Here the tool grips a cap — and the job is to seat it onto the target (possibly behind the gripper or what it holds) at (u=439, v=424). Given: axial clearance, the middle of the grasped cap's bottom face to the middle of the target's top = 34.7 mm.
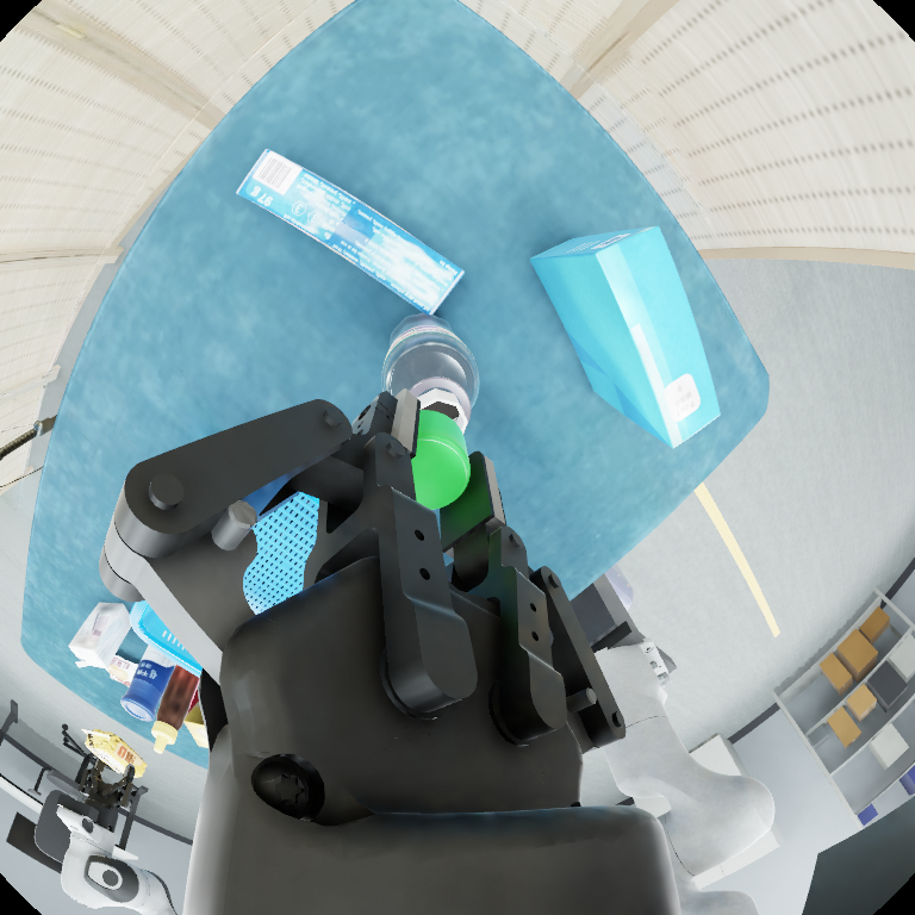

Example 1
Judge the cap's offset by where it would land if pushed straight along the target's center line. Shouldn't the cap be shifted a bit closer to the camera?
No
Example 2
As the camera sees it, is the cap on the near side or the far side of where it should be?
the near side
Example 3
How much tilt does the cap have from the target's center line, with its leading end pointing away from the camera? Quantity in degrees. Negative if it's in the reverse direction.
-6
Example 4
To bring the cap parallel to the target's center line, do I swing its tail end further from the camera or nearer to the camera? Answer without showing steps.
Nearer
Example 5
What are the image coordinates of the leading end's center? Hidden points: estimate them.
(424, 447)
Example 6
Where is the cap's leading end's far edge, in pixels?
(430, 481)
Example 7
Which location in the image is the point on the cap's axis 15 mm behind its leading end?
(424, 469)
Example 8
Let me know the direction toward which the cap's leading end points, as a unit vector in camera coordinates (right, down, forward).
[-0.08, -0.51, 0.86]
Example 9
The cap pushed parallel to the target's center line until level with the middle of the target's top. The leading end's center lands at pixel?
(421, 417)
